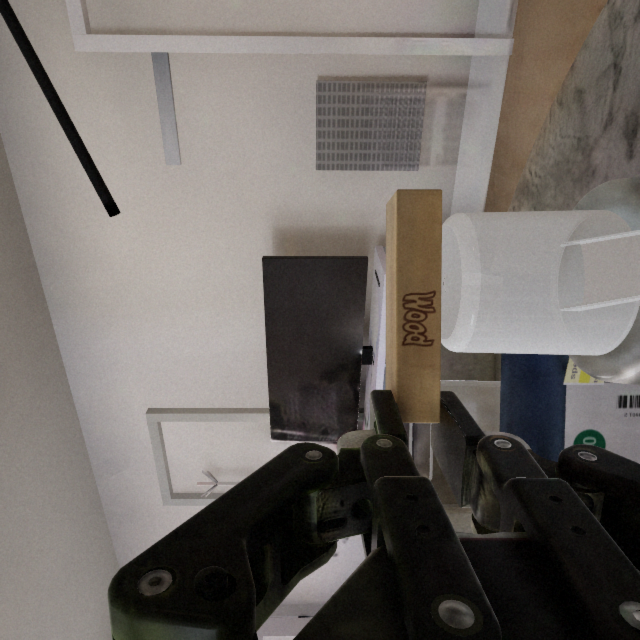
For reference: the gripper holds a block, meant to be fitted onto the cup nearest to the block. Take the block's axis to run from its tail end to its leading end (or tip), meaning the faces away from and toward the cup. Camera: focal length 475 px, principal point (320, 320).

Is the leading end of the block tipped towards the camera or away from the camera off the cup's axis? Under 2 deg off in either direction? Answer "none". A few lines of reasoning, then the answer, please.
If it were straight, the block would be seen about 76° from end-on
It's seen about 77° from end-on
Its tail end leans 77 - 76 = 1° away from the camera, so its leading end points towards the camera
=> none
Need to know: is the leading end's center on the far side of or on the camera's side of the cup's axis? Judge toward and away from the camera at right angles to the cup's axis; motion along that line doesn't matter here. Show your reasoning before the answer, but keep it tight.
Leading end at (432, 306), cup at (444, 283)
Gap along the axis ≈ 1.4 mm
Pushed straight on, it lands at (436, 306)
Its miss has a component of 7.3 px away from the camera
Scale that way ≈ 0.8 px/mm
Offset = 7.3 / 0.8 = 9.1 mm
=> Far side
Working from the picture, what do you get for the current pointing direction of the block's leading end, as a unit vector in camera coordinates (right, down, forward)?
[1.00, -0.01, 0.00]
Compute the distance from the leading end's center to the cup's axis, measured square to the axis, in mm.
12.1
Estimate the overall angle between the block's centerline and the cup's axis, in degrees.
1
